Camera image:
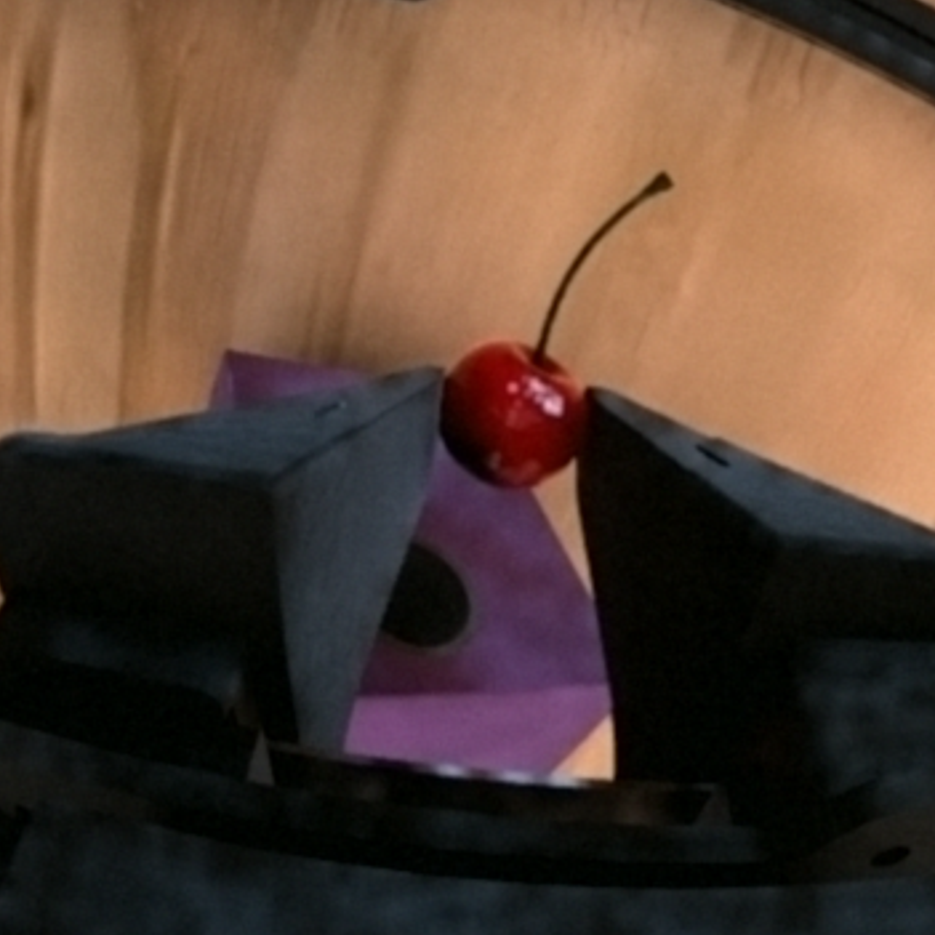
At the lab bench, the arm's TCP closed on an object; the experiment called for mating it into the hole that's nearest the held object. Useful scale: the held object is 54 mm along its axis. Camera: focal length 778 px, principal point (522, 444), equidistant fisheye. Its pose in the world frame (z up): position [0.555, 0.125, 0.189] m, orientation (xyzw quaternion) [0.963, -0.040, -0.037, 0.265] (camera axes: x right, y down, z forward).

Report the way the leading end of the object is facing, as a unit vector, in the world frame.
[-0.54, -0.83, 0.14]
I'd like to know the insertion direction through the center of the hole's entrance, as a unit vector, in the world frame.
[-0.54, -0.84, 0.00]
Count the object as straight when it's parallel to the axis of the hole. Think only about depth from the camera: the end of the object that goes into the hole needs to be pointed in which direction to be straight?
Away from the camera
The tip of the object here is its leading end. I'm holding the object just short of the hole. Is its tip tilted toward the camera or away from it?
Toward the camera.
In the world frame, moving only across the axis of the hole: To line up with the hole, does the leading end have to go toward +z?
no
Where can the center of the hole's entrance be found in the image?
(411, 590)
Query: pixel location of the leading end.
(481, 469)
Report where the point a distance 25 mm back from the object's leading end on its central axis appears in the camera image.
(556, 334)
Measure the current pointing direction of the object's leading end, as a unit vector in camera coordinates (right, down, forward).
[-0.47, 0.81, 0.35]
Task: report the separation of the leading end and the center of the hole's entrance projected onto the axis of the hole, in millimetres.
31.7 mm
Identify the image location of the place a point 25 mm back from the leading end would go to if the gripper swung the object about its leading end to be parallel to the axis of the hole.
(555, 342)
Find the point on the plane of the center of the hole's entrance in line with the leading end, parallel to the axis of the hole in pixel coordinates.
(407, 597)
